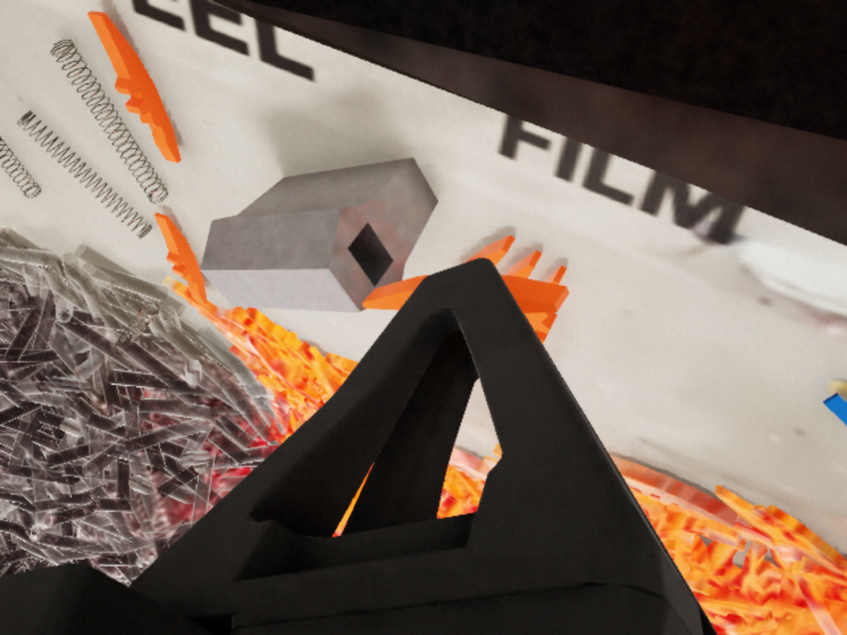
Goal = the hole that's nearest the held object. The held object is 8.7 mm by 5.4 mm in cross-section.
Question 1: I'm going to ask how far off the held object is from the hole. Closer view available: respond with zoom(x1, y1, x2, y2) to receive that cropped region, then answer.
zoom(220, 200, 450, 430)
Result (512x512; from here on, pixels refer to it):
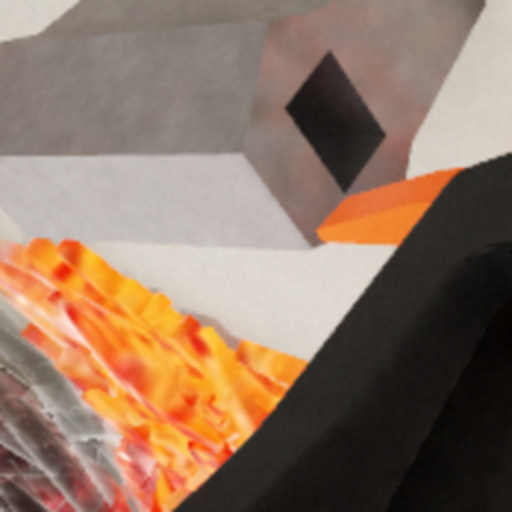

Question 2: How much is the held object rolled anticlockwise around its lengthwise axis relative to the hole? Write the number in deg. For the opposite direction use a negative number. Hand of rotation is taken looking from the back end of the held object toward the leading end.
-8

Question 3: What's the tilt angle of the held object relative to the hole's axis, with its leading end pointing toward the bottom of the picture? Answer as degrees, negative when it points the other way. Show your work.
Leading end at [334, 218]
10 mm back along its center line: [408, 219]
If it were straight, that would be at [408, 220]
The difference has a component of 0.7 px toward the top of the picture
At about 10.48 px/mm, that's 0.7 / 10.48 = 0.1 mm
Its back end leans asin(0.1 / 10) = 1° that way, so its leading end points toward the bottom of the picture
Answer: 1

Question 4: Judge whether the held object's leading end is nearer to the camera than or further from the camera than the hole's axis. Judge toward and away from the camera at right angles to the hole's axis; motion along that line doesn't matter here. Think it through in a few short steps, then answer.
Leading end at [334, 218], hole at [337, 122]
Gap along the axis ≈ 5.8 mm
Pushed straight in, it lands at [294, 217]
Its miss has a component of 43.5 px nearer to the camera
Scale that way ≈ 6.97 px/mm
Offset = 43.5 / 6.97 = 6.2 mm
Answer: Nearer

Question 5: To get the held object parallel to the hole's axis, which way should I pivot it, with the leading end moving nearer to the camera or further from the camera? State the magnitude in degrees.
0°
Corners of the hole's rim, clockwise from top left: [329, 49], [386, 135], [344, 194], [284, 108]
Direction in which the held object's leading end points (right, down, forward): [-0.76, -0.03, 0.65]
